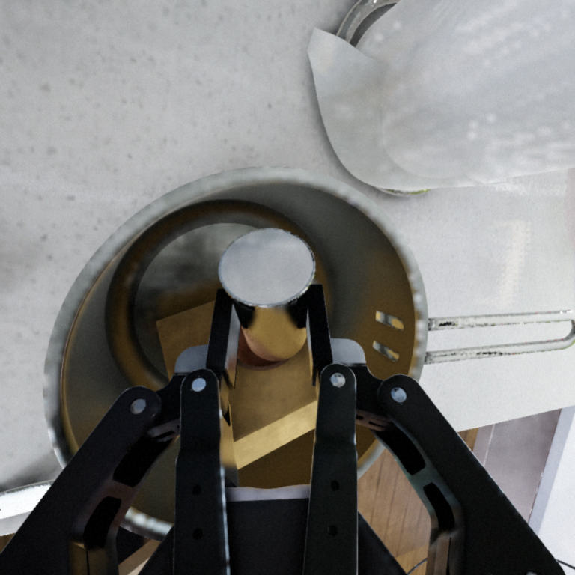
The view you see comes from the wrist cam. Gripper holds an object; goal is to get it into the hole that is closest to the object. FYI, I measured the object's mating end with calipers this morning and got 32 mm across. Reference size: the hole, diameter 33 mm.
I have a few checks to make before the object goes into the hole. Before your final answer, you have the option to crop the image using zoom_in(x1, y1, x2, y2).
zoom_in(140, 180, 390, 430)
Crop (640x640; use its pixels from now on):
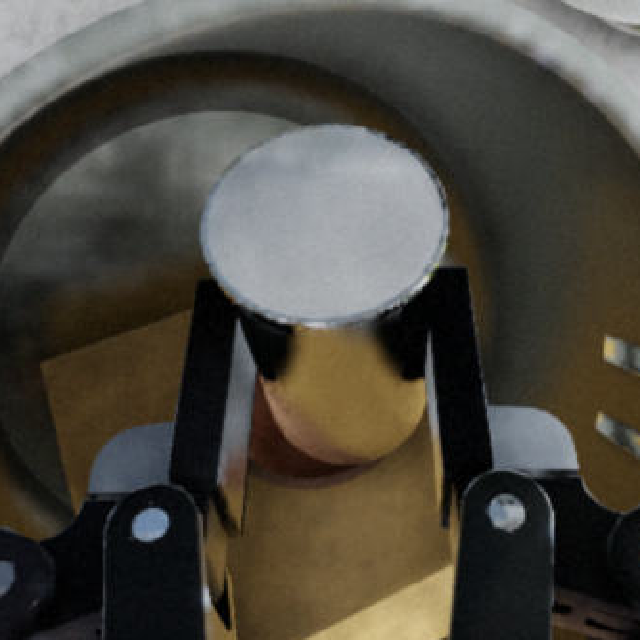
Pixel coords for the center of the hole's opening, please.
(315, 411)
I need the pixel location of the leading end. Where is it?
(348, 390)
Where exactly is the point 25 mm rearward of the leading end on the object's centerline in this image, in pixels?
(340, 333)
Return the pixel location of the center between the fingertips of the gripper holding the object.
(337, 303)
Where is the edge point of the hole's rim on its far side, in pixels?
(308, 354)
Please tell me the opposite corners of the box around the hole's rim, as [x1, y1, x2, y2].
[236, 353, 394, 478]
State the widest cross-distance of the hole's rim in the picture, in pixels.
160
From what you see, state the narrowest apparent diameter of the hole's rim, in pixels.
122
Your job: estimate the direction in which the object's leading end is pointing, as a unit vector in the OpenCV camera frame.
[0.03, 0.53, 0.85]
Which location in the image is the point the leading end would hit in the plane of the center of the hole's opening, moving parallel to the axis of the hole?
(350, 406)
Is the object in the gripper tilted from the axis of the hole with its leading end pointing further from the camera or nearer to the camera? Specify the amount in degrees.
17° further
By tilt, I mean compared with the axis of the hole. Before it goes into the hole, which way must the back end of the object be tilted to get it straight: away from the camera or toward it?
The back end must be tilted 17° away from the camera.
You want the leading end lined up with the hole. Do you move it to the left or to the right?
left
